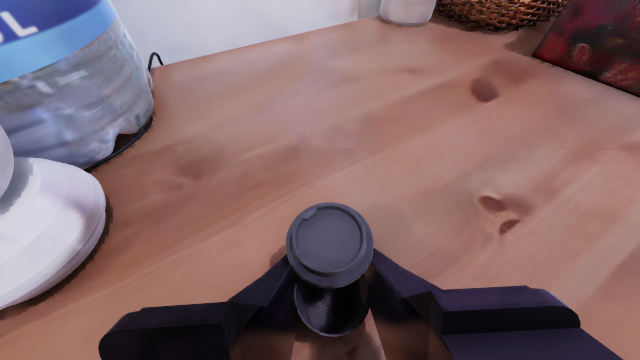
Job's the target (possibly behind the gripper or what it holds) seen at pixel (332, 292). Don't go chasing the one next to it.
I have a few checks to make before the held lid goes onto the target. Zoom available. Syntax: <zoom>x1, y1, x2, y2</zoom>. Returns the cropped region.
<zoom>220, 100, 480, 360</zoom>
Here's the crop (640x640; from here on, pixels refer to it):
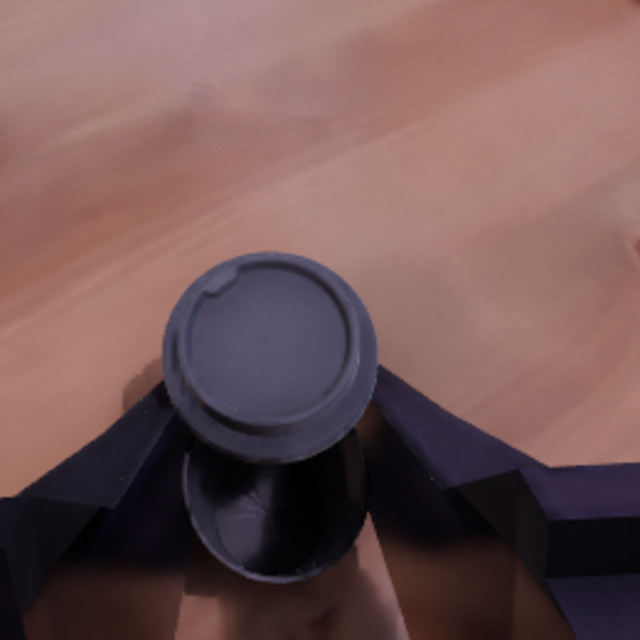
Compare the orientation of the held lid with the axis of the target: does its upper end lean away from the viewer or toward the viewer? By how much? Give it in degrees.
2° toward
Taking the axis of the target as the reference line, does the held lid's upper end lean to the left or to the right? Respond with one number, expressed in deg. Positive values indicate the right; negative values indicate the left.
-3
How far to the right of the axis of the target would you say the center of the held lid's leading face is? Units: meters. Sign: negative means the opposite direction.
-0.003
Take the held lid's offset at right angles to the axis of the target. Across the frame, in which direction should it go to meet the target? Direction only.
right
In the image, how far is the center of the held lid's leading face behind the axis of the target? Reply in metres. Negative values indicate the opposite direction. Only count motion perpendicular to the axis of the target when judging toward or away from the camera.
+0.018
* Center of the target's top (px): [276, 472]
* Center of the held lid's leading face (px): [269, 351]
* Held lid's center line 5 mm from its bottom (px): [268, 340]
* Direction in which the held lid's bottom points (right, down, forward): [0.06, 0.58, 0.82]
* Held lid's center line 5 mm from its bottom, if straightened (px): [270, 339]
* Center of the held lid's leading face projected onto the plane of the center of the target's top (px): [267, 367]
